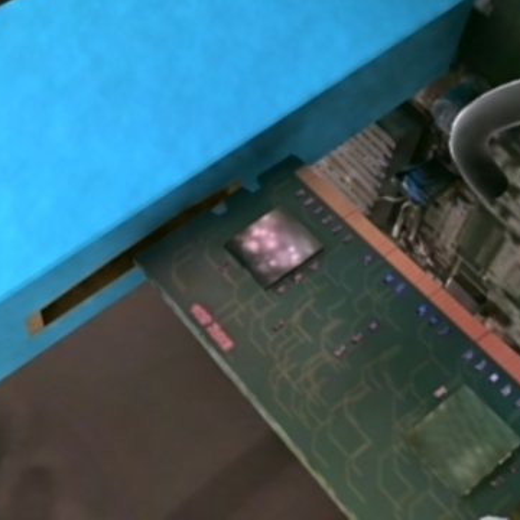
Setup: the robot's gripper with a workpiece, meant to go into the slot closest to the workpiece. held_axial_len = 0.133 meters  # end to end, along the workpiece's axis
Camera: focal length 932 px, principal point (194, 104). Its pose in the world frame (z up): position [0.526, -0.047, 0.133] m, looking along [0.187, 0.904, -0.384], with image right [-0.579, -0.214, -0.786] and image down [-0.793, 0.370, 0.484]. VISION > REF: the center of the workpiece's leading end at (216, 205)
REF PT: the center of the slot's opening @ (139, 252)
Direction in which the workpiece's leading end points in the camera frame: [-0.60, -0.58, 0.56]
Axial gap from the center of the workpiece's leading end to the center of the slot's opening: 2 mm
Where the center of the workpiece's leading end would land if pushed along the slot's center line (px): (208, 196)
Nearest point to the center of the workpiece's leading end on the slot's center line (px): (147, 261)
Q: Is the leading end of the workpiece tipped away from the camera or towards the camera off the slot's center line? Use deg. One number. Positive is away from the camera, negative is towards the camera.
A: 6.7
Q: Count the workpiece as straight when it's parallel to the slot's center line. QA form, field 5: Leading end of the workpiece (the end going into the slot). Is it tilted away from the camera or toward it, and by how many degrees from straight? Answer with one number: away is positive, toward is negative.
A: 6.7°
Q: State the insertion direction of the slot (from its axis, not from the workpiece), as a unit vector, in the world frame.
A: [0.95, 0.31, 0.00]
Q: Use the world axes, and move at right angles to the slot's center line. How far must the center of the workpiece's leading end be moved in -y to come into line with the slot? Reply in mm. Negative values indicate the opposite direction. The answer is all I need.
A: -3
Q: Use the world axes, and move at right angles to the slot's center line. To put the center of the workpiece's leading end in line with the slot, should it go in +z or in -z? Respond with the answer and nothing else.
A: +z
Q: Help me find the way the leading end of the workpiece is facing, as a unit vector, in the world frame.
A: [0.91, 0.42, -0.02]
